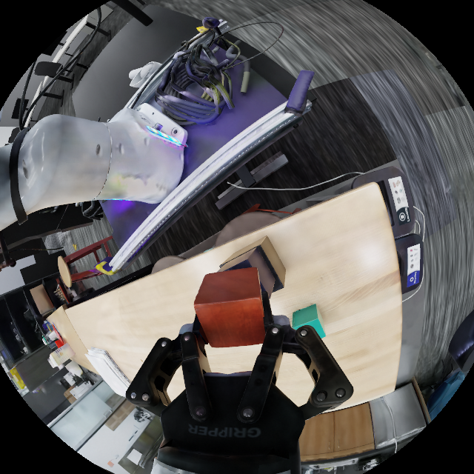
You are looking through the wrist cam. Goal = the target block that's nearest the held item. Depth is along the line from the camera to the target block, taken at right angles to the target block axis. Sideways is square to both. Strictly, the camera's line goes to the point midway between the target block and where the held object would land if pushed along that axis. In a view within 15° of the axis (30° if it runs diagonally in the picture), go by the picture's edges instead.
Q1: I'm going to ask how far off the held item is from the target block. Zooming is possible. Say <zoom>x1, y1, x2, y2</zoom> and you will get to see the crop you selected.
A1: <zoom>190, 230, 310, 350</zoom>
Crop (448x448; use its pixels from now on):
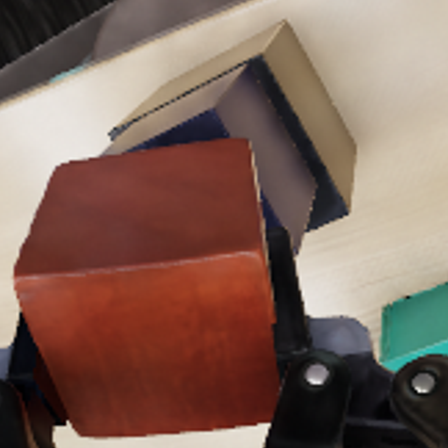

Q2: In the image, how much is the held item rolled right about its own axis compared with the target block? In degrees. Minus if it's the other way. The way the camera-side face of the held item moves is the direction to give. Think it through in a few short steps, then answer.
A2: Across its leading end, its midline runs from (79, 241) to (263, 216)
Matched to the target block, that would run from (93, 266) to (252, 189)
So it's rolled about 21° right
Final answer: 21

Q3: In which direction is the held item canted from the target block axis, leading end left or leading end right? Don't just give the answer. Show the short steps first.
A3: Leading end at (169, 230)
30 mm back along its center line: (163, 302)
If it were straight, that would be at (130, 289)
The difference has a component of 34.6 px right
At about 4.38 px/mm, that's 34.6 / 4.38 = 7.9 mm
Its rear end leans asin(7.9 / 30) = 15° that way, so its leading end points left
Final answer: Left

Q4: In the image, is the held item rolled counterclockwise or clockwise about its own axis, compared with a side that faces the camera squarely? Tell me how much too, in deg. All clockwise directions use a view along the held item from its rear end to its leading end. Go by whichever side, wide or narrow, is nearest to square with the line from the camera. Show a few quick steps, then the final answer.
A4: Across its leading end, its midline runs from (79, 241) to (263, 216)
Square to the camera, that would run from (76, 221) to (263, 237)
So it's rolled about 15° counterclockwise
Final answer: 15° counterclockwise

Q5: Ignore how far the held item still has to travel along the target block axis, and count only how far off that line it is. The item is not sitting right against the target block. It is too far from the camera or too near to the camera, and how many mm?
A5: Too near to the camera, by 3.1 mm.

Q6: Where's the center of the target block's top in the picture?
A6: (184, 217)

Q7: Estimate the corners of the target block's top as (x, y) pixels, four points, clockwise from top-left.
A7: (74, 176), (214, 108), (299, 257), (157, 308)

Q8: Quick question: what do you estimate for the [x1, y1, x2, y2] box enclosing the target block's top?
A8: [74, 108, 299, 308]

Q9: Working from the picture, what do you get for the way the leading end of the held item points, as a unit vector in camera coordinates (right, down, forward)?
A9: [0.04, -0.29, 0.95]

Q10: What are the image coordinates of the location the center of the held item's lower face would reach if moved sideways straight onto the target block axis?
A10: (169, 241)

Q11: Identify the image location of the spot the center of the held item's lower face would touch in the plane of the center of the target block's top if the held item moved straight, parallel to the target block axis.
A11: (185, 207)
